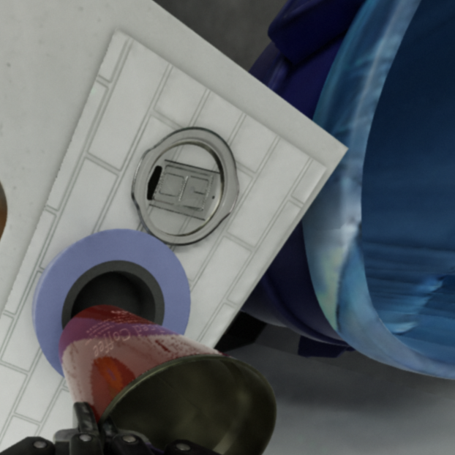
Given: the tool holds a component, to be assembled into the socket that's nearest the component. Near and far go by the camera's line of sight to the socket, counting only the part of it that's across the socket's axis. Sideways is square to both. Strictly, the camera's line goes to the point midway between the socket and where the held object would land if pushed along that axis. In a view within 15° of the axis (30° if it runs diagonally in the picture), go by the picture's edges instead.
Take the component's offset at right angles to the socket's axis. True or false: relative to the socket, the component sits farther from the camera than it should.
False

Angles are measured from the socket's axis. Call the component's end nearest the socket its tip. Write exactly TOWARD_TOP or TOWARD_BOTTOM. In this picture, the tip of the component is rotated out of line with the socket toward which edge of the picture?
TOWARD_TOP

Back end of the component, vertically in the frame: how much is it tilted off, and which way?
5°, down

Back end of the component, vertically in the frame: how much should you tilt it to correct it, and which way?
5°, up

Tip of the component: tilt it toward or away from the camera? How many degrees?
Away, 6°

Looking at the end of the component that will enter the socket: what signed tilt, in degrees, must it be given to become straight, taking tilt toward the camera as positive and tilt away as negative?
-6°

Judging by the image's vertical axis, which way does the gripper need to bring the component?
Up

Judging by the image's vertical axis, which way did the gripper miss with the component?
Down

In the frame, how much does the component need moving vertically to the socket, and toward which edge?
27 mm, toward the top edge
